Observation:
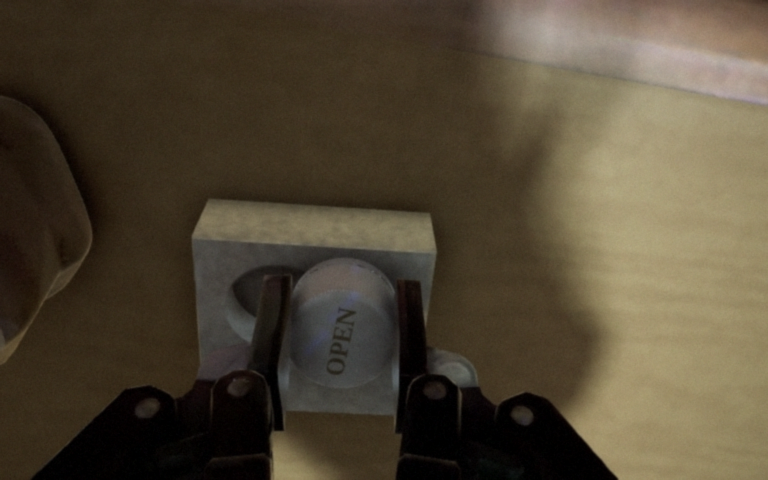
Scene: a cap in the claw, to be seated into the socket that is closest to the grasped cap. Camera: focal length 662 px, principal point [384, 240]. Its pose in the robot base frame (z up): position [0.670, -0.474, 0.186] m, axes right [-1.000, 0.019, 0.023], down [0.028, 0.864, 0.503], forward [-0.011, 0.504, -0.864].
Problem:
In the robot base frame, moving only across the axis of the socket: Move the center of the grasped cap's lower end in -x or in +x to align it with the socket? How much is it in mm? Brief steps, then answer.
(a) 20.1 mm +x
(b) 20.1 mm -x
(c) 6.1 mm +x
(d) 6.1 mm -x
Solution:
Move right ≈ -19.3 mm, along [-0.99, 0.17, 0.00]
Move away from the camera ≈ 5.9 mm, along [0.17, 0.99, 0.00]
x: -19.3 × -0.99 + 5.9 × 0.17 = 20.1 mm
Final answer: a
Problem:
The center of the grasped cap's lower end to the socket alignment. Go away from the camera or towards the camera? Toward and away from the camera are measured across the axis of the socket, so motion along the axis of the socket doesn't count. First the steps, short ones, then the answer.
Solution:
Leading end at [344, 306], socket at [278, 309]
Gap along the axis ≈ 2.9 mm
Pushed straight in, it lands at [344, 300]
Its miss has a component of 15.9 px towards the camera
Scale that way ≈ 2.71 px/mm
Offset = 15.9 / 2.71 = 5.9 mm
Final answer: away
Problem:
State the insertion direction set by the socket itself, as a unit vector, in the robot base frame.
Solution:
[0.00, 0.00, -1.00]
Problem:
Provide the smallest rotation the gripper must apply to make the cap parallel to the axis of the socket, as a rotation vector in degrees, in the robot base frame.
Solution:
[-10, 0, 0]
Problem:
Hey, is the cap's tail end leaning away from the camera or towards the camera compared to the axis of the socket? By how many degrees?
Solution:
10° towards
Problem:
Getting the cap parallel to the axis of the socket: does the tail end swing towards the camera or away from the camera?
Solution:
away
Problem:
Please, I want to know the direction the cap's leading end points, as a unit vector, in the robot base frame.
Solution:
[0.00, 0.17, -0.99]
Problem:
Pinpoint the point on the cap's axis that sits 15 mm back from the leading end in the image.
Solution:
[342, 330]
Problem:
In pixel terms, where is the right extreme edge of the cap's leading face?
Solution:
[396, 312]
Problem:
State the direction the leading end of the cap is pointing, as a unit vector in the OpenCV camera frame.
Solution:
[-0.02, -0.35, 0.94]
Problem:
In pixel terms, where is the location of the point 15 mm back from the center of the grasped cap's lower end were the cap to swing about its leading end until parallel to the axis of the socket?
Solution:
[342, 338]
